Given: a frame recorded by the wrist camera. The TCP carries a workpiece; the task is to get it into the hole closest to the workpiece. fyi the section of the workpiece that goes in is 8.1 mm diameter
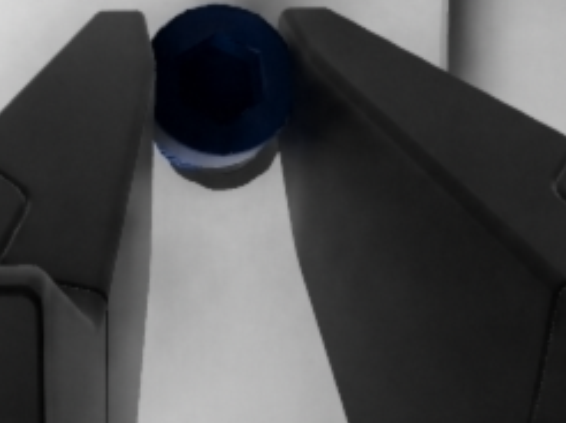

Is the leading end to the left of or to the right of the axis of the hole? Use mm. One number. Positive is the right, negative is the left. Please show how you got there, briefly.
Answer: Leading end at (190, 128), hole at (219, 134)
Gap along the axis ≈ 3.4 mm
Pushed straight in, it lands at (190, 120)
Its miss has a component of 29.2 px to the left
Scale that way ≈ 9.53 px/mm
Offset = 29.2 / 9.53 = 3.1 mm
Answer: -3.1
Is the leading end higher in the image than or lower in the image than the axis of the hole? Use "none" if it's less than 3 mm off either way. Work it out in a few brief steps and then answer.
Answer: Leading end at (190, 128), hole at (219, 134)
Gap along the axis ≈ 3.4 mm
Pushed straight in, it lands at (190, 120)
Its miss has a component of 12.8 px toward the top of the picture
Scale that way ≈ 9.25 px/mm
Offset = 12.8 / 9.25 = 1.4 mm
Answer: none
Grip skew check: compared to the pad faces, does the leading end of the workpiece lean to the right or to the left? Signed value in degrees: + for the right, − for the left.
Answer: 0
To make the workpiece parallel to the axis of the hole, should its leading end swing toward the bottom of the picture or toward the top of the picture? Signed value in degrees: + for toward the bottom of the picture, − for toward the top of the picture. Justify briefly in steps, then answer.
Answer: Leading end at (190, 128)
20 mm back along its center line: (209, 95)
If it were straight, that would be at (186, 183)
The difference has a component of 84.5 px toward the top of the picture
At about 11.15 px/mm, that's 84.5 / 11.15 = 7.6 mm
Its tail end leans asin(7.6 / 20) = 22° that way, so its leading end points toward the bottom of the picture
Answer: -22
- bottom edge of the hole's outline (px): (218, 175)
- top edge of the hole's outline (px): (220, 93)
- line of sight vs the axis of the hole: 14°
